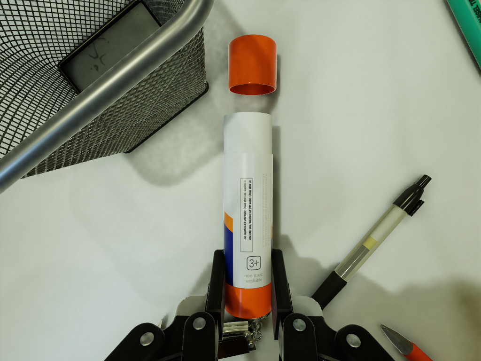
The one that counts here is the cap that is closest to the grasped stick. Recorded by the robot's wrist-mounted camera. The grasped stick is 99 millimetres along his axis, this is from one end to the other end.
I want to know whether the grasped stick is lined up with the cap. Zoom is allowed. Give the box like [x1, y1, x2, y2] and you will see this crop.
[90, 30, 390, 330]
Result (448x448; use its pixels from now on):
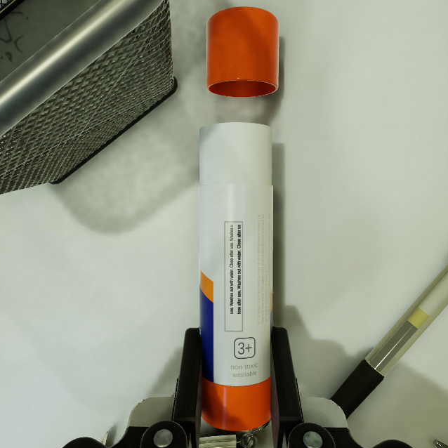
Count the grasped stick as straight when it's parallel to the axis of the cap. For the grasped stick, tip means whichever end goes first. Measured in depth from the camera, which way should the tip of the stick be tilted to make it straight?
Toward the camera
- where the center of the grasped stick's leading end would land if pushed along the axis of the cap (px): (236, 76)
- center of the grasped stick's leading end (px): (235, 129)
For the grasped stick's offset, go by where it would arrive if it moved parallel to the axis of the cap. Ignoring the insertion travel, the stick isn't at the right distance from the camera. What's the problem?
It's too close to the camera.
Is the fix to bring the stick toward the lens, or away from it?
Away from the lens, 18 mm.
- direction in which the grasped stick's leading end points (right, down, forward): [0.00, -1.00, -0.05]
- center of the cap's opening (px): (242, 89)
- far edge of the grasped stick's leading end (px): (235, 135)
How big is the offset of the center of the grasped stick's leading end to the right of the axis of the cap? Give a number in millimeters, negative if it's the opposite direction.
-2
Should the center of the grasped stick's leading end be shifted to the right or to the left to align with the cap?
right
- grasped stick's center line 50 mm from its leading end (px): (235, 274)
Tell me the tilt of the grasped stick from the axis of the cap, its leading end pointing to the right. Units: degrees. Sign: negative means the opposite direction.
-1
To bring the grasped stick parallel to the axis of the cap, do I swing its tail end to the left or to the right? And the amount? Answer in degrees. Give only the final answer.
left, 1°
